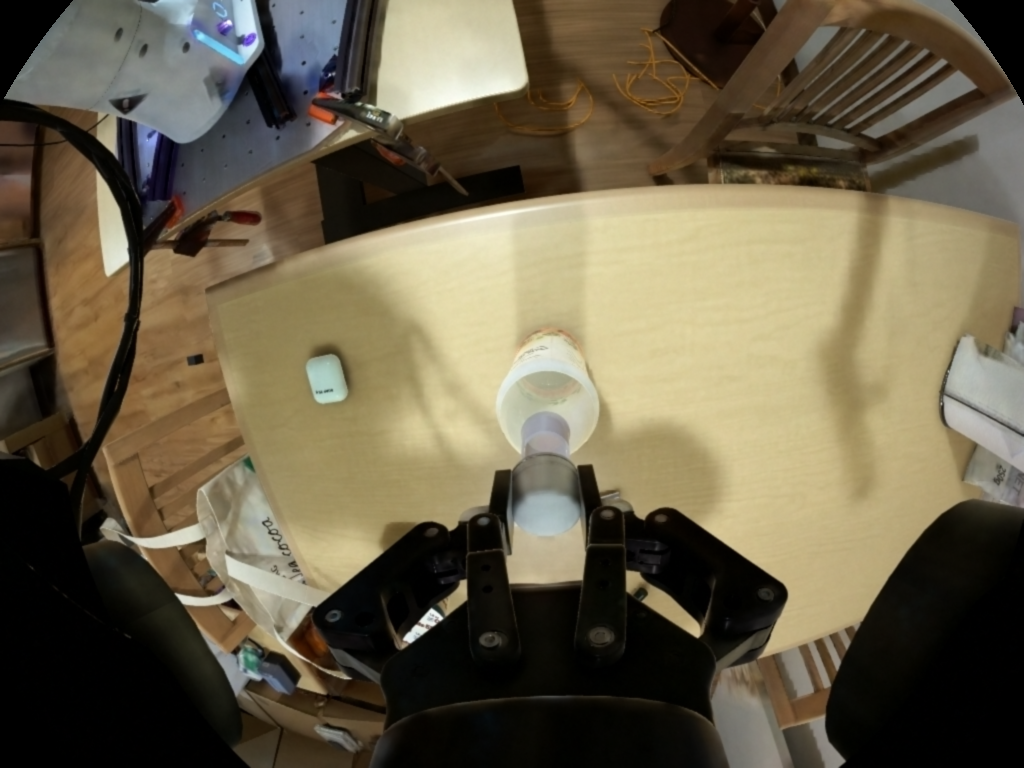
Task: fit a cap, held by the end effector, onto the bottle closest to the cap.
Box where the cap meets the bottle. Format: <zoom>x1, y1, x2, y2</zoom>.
<zoom>470, 410, 590, 530</zoom>
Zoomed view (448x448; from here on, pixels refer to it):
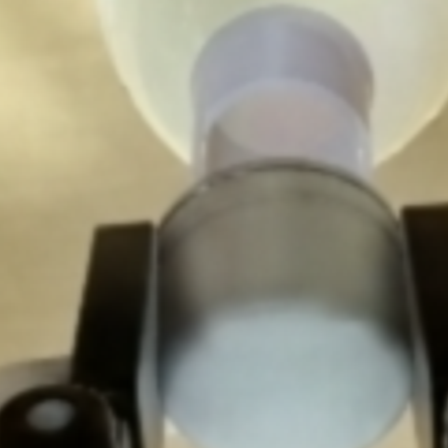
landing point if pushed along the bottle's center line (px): (280, 183)

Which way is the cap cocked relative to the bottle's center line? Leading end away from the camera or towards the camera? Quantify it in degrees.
11° towards

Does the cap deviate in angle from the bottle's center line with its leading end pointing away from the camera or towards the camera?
towards
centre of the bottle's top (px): (282, 161)
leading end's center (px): (276, 252)

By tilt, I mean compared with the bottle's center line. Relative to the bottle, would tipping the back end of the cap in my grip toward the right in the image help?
No

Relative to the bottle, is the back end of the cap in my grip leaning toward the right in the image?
Yes

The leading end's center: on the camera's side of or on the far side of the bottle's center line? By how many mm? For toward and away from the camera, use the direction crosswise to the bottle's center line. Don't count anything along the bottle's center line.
3.3 mm to the far side
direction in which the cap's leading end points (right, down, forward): [0.04, -0.47, 0.88]
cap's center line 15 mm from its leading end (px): (279, 336)
